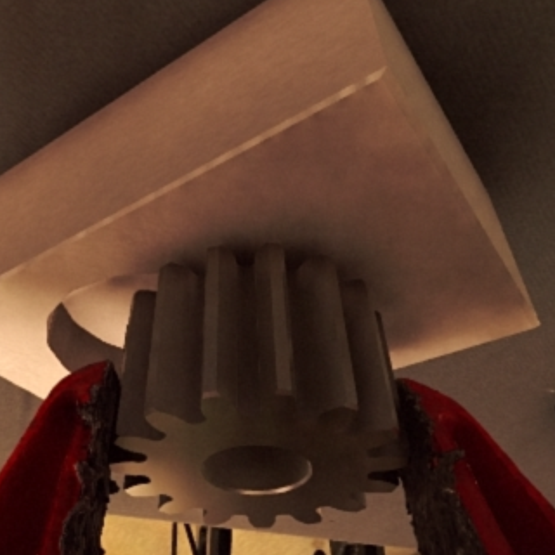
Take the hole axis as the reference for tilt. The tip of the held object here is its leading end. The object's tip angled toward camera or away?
away

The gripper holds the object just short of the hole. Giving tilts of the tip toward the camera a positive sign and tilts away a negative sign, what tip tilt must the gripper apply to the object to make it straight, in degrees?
+3°

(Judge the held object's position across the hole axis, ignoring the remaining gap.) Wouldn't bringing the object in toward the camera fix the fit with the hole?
No

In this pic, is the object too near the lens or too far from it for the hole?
Too near

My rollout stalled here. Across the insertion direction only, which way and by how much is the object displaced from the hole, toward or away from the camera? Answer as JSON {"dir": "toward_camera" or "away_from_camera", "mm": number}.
{"dir": "toward_camera", "mm": 11}

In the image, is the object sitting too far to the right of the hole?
Yes

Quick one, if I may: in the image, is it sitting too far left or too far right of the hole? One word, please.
right
